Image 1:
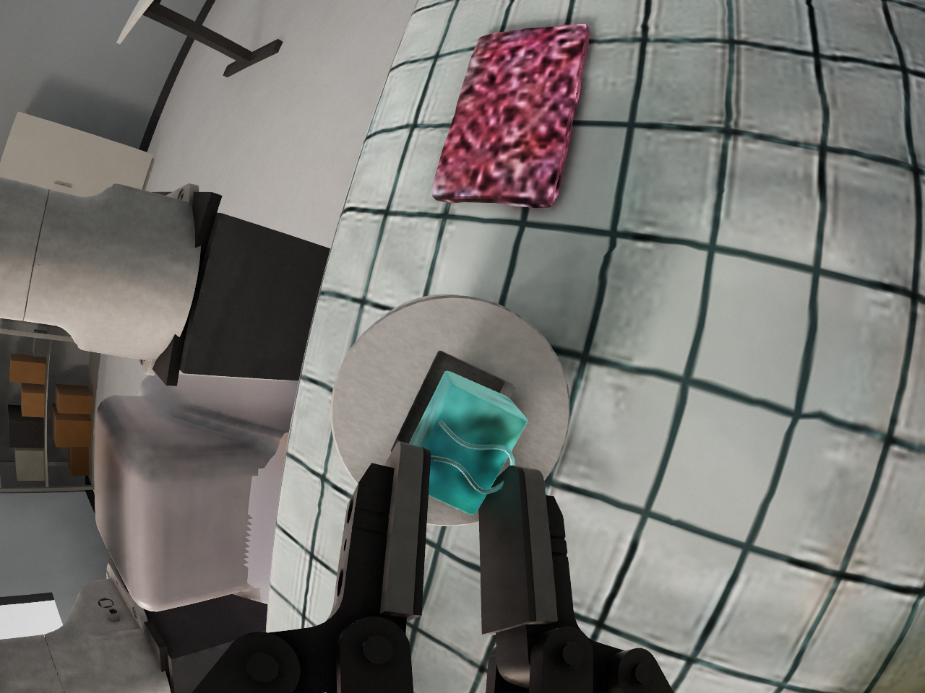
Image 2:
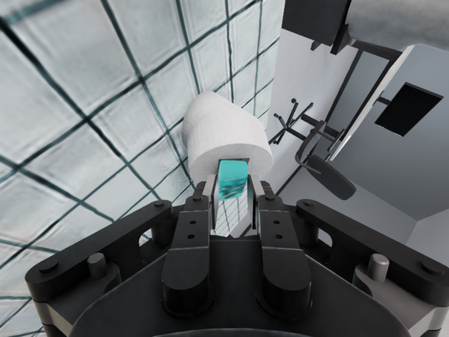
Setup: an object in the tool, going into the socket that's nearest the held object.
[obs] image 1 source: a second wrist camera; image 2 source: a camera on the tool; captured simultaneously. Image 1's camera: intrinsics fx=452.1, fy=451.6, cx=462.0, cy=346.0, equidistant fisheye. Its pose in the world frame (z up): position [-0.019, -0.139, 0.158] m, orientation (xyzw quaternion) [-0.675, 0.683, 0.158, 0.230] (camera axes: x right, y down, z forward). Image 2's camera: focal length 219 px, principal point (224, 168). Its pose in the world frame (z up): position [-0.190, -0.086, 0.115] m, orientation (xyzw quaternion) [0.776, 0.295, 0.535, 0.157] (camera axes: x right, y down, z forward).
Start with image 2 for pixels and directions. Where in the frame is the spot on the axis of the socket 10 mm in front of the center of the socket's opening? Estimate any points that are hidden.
(233, 181)

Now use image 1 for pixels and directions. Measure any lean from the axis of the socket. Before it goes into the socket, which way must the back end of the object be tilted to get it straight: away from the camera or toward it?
The back end must be tilted 6.2° toward the camera.

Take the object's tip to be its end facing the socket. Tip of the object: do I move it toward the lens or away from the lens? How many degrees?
Away from the lens, 6.2°

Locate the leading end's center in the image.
(454, 427)

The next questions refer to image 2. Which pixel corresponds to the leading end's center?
(230, 171)

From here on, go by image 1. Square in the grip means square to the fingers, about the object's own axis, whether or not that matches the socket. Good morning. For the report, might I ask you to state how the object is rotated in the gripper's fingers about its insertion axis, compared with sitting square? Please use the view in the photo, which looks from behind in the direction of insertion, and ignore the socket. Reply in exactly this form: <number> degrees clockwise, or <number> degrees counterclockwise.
8.1 degrees clockwise

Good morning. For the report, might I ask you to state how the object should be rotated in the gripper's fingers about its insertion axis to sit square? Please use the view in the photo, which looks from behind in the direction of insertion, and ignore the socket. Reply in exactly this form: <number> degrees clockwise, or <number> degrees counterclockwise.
8.1 degrees counterclockwise

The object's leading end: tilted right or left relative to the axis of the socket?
Left

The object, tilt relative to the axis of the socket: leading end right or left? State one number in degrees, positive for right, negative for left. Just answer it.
-2.7

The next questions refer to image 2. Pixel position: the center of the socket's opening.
(231, 170)

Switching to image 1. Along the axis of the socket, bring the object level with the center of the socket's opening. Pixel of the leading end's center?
(453, 425)

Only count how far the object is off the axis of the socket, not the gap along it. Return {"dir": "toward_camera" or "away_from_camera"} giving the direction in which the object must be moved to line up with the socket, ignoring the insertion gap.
{"dir": "toward_camera"}

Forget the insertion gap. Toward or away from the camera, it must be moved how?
Toward the camera

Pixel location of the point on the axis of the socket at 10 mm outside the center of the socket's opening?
(456, 430)

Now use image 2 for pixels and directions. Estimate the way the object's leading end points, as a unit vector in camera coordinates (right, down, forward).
[-0.04, -0.80, 0.60]

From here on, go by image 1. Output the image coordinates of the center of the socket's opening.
(452, 419)

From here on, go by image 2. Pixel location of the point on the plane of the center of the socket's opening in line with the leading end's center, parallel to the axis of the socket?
(230, 169)

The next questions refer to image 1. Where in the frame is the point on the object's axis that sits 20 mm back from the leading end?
(467, 460)
